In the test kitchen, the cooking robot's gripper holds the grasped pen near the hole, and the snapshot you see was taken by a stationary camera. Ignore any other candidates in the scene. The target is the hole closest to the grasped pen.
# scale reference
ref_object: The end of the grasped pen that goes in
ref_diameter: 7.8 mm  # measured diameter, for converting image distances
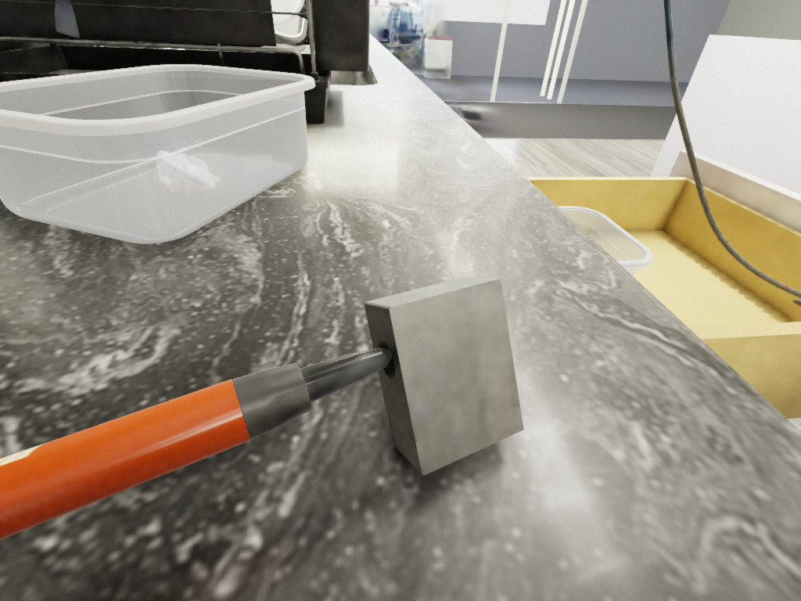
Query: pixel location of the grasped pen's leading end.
(390, 354)
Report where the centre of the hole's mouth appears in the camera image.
(386, 359)
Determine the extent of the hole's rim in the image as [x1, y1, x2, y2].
[378, 339, 395, 379]
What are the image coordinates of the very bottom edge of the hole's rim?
(392, 379)
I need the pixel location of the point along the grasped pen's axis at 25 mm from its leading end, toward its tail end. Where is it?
(293, 389)
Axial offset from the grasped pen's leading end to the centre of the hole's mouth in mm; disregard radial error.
0.1 mm
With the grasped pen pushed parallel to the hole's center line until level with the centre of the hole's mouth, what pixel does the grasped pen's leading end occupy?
(390, 354)
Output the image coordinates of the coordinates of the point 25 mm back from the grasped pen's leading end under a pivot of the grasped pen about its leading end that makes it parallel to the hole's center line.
(291, 384)
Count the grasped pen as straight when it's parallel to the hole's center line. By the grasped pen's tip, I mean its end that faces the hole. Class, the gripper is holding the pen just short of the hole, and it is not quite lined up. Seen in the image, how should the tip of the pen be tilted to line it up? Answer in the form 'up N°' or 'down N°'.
down 3°
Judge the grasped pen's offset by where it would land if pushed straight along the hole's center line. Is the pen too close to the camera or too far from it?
Too close
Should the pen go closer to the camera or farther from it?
Farther
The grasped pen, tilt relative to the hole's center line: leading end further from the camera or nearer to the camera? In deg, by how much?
3° further
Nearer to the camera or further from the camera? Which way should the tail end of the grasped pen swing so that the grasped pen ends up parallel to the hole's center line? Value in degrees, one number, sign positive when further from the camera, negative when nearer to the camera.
3
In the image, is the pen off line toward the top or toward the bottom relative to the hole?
Toward the top
